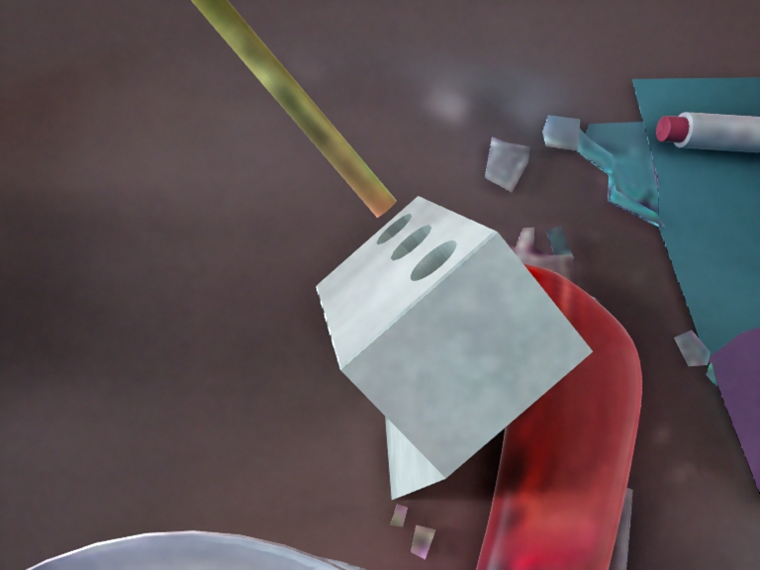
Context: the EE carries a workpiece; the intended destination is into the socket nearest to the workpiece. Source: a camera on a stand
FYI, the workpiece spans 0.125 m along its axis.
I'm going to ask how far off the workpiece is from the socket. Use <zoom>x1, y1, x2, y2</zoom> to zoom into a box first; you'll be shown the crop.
<zoom>240, 80, 470, 310</zoom>
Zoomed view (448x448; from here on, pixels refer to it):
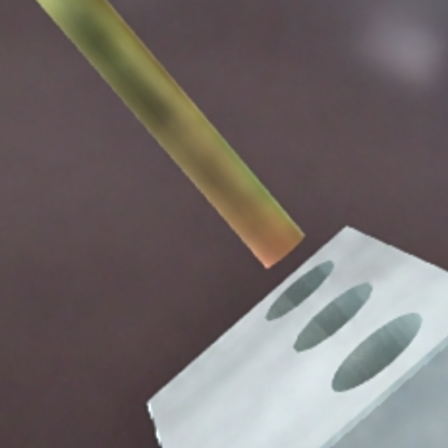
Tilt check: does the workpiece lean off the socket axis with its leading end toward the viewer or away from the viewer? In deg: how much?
toward, 3.8 degrees
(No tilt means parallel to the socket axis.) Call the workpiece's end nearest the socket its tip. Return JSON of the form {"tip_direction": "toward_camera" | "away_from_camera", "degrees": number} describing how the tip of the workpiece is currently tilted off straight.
{"tip_direction": "toward_camera", "degrees": 3.8}
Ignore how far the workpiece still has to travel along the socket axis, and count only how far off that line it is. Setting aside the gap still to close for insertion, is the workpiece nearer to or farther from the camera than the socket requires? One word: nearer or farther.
farther
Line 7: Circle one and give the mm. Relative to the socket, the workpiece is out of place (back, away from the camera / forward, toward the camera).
Back, away from the camera, 5 mm
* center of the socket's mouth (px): (332, 317)
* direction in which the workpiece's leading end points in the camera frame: [0.64, 0.73, 0.22]
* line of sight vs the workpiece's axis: 82.0 degrees
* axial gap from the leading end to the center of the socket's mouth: 9 mm
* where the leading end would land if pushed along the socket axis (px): (330, 305)
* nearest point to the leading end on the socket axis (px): (285, 261)
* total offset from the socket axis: 5 mm
